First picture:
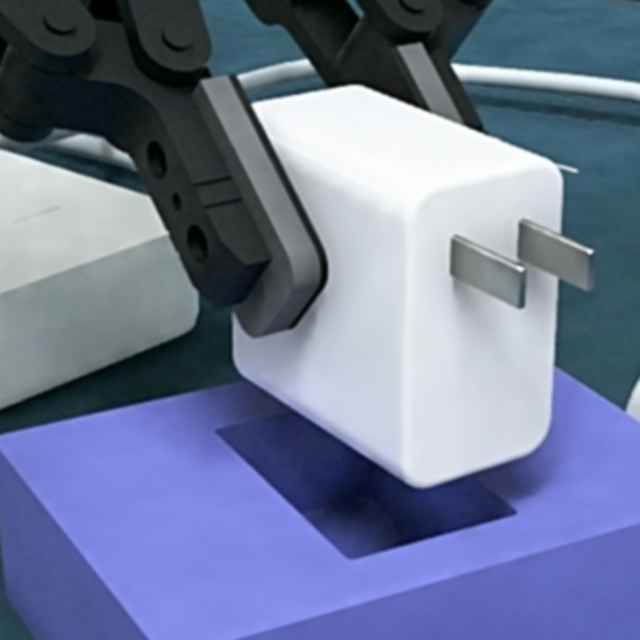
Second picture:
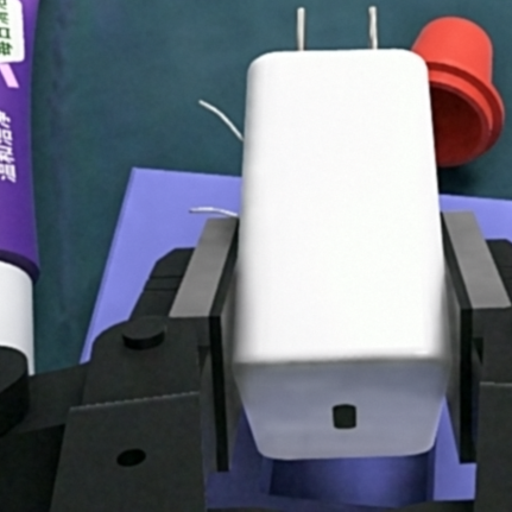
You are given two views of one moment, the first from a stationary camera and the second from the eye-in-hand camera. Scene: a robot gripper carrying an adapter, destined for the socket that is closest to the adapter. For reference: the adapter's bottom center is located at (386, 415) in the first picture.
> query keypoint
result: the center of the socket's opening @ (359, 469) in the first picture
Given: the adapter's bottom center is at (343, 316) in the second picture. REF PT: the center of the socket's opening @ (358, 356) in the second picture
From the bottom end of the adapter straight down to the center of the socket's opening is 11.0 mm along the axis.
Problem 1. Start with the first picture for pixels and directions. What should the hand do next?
Twist the adapter 6.8° clockwise, as seen from its back end. Move the adapter 4.6 mm left and 1.6 mm farther from the camera. Then guide it straight in.
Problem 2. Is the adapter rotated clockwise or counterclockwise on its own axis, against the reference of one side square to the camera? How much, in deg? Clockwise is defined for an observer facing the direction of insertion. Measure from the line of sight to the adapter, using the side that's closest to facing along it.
Counterclockwise, 35.8°
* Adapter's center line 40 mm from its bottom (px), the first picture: (389, 187)
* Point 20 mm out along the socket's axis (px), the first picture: (358, 362)
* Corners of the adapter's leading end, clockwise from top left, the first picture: (240, 381), (363, 348), (543, 452), (412, 495)
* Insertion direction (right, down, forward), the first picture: [0.01, 0.92, 0.40]
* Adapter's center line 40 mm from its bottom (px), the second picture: (340, 217)
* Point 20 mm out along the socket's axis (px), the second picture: (360, 318)
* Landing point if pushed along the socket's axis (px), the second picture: (343, 337)
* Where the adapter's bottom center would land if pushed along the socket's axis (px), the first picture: (386, 474)
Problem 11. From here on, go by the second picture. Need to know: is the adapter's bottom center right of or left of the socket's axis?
Left
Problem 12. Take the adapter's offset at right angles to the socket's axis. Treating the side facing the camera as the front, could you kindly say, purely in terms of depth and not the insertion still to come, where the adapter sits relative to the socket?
Behind it
